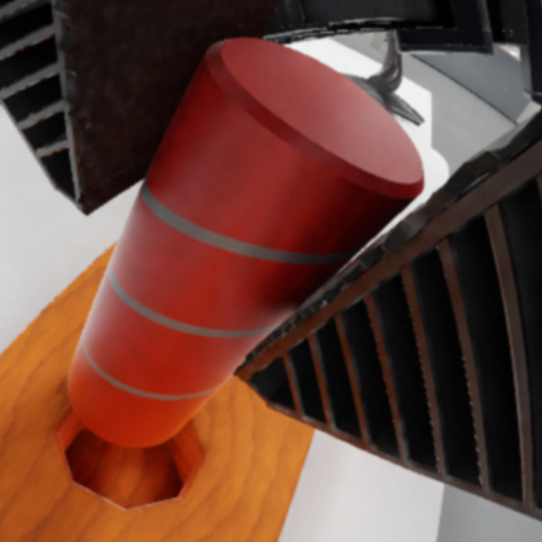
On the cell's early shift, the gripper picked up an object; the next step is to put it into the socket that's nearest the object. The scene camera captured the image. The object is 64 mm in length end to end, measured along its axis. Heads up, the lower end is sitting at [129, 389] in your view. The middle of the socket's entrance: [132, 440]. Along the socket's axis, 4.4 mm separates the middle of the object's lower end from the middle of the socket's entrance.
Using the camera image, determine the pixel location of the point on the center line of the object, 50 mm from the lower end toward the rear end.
[259, 194]
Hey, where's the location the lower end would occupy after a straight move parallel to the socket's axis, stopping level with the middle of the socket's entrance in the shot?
[125, 403]
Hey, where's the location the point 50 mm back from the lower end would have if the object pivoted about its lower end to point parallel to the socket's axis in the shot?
[213, 143]
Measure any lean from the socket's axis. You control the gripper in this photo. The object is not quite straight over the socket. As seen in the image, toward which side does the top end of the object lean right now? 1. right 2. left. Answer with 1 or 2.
1
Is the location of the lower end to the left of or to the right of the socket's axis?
Left
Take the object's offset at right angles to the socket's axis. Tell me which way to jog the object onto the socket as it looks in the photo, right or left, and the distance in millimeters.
Right, 3.5 millimeters
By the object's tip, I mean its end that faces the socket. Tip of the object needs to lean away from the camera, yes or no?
No
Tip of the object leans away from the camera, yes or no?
Yes
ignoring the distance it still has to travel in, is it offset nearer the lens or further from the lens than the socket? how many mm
further from the lens, 7.7 mm
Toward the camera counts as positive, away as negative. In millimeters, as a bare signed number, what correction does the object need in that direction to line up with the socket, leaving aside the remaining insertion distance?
7.7
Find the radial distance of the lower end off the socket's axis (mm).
8.5 mm
